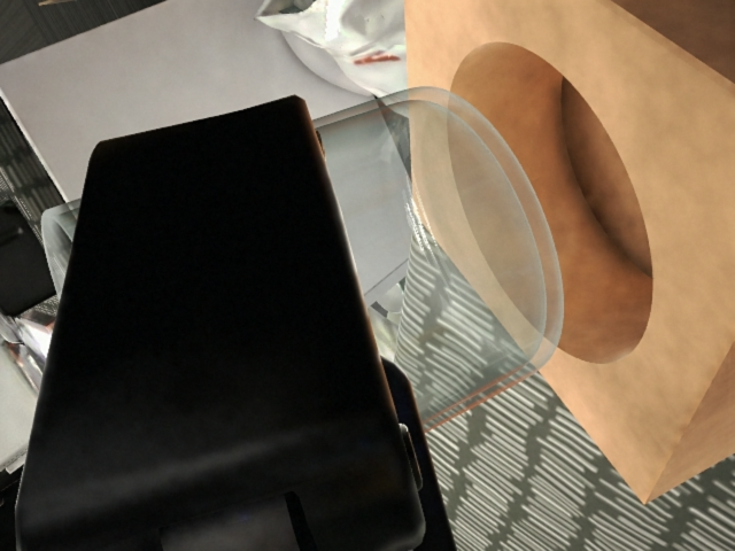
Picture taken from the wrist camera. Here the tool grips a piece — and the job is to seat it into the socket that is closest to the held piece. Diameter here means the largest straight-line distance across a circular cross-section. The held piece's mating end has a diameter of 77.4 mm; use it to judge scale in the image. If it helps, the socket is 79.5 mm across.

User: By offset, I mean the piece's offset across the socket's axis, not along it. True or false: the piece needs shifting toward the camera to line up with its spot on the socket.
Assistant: True

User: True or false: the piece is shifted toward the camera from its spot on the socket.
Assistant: False

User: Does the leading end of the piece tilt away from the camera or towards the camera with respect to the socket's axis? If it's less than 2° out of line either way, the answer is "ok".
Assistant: ok

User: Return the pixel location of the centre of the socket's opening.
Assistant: (532, 210)

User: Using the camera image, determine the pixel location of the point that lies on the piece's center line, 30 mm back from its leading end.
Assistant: (374, 273)

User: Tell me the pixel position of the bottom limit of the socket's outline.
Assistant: (599, 363)

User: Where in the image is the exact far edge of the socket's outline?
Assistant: (473, 235)

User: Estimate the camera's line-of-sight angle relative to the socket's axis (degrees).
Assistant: 63°

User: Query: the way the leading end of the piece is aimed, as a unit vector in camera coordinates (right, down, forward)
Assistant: [0.89, -0.38, 0.23]

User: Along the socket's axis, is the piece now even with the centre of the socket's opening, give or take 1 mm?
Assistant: no

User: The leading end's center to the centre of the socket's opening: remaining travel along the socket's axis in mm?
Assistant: 9.0 mm

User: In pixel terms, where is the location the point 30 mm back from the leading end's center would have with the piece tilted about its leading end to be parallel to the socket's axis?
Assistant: (374, 273)

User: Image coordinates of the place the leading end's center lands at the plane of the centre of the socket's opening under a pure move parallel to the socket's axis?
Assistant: (512, 213)

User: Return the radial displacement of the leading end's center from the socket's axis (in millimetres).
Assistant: 10.7 mm
